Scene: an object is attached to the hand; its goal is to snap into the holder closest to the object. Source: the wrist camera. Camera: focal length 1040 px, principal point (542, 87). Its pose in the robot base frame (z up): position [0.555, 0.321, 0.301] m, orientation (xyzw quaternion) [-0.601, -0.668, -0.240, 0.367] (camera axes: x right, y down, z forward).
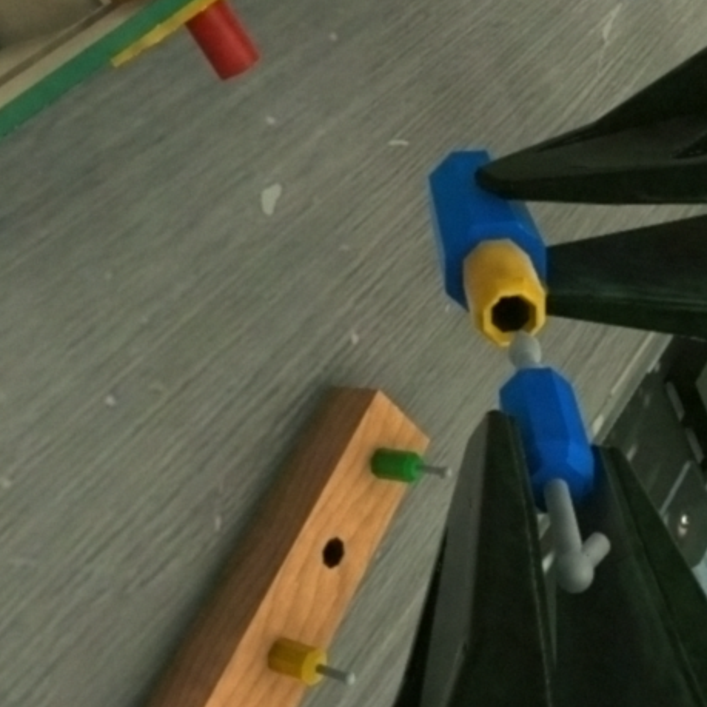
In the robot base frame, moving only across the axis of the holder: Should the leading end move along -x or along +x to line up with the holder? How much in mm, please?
2.8 mm +x

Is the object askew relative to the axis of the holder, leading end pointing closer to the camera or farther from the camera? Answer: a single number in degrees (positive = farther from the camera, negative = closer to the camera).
0.8

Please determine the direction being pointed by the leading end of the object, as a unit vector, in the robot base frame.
[-0.43, 0.61, -0.66]

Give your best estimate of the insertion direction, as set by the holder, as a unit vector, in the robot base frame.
[-0.44, 0.60, -0.67]

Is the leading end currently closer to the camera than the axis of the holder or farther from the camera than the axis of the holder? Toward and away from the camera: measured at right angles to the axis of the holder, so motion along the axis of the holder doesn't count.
closer

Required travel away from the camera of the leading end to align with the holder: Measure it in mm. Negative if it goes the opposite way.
3.0

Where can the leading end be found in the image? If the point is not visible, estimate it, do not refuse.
(520, 335)

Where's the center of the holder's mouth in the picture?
(511, 317)

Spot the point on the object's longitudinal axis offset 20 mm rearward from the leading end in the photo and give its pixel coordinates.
(538, 412)

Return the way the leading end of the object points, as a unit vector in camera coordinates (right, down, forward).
[-0.13, -0.24, 0.96]

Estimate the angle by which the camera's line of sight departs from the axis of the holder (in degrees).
27.8

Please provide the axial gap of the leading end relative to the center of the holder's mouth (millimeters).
11.4

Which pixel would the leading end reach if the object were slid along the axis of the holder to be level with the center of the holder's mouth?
(510, 298)

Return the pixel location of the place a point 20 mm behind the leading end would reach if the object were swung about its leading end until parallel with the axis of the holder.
(540, 414)
